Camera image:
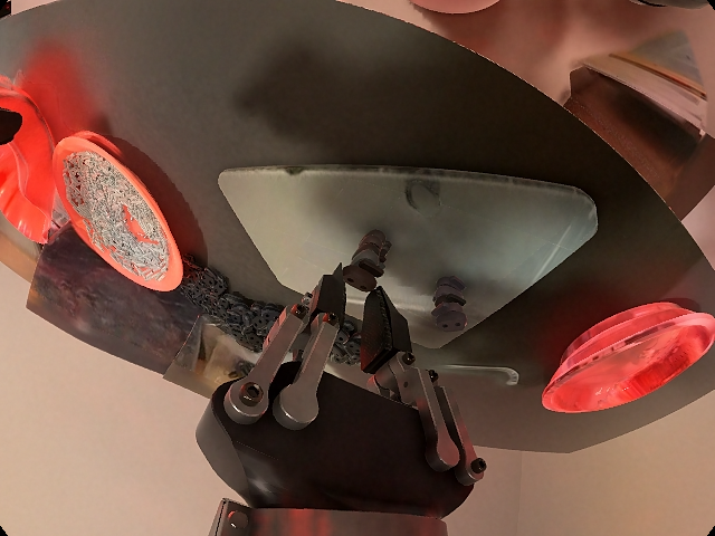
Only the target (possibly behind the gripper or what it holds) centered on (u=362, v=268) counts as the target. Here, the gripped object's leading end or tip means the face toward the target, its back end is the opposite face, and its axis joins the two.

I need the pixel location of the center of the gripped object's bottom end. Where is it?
[360, 273]

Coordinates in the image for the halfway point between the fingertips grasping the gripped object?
[358, 276]

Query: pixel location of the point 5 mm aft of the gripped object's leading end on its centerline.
[358, 280]

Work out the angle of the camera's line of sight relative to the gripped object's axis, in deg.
61

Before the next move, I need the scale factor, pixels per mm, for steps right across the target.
1.6

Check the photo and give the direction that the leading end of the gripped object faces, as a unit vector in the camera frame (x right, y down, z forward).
[0.31, -0.81, 0.49]

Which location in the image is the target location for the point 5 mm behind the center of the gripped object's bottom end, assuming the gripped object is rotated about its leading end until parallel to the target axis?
[359, 279]

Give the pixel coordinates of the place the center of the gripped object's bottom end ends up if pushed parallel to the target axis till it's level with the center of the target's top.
[363, 265]

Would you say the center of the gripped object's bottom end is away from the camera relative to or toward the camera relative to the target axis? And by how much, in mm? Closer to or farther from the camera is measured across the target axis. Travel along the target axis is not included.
2 mm toward

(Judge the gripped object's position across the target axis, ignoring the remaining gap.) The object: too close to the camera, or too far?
Too close

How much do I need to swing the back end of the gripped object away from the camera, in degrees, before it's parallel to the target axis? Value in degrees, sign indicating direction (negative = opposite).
-12
